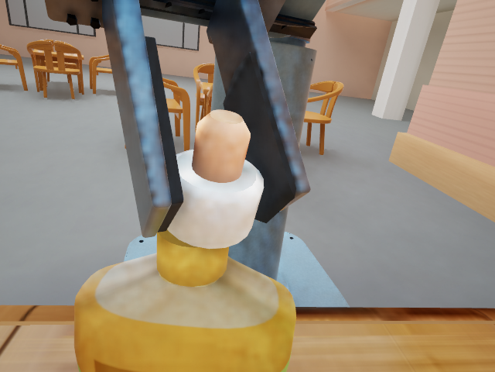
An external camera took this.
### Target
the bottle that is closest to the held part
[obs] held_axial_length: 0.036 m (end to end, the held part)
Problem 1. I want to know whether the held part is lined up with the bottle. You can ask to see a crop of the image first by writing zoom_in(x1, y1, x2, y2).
zoom_in(80, 70, 290, 280)
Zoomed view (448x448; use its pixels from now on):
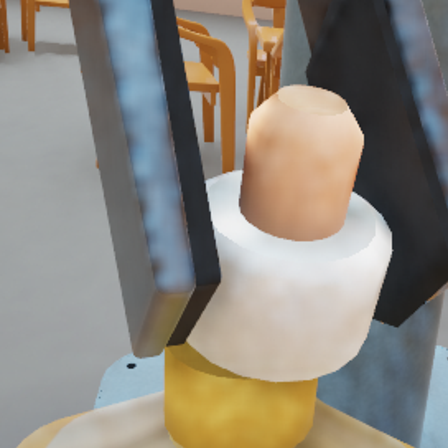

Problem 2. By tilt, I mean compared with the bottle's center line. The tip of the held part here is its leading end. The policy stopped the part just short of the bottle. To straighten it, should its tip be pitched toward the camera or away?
Its tip should be pitched toward the camera.

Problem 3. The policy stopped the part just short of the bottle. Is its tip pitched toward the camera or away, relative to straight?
Its tip is pitched away from the camera.

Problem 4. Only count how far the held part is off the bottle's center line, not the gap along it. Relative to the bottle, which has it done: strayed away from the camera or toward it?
away

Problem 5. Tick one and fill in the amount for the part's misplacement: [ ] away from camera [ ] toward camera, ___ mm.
Away from camera, 1.6 mm

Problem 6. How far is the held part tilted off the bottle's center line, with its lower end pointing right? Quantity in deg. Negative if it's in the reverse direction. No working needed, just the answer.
-4

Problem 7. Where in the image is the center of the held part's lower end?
x=274, y=309

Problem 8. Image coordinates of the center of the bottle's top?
x=245, y=333

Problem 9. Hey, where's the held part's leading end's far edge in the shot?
x=278, y=253

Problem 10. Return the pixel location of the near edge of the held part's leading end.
x=269, y=381

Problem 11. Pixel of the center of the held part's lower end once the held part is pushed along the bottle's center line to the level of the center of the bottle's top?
x=272, y=329

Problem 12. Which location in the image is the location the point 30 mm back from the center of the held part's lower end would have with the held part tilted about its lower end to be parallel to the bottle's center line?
x=289, y=125
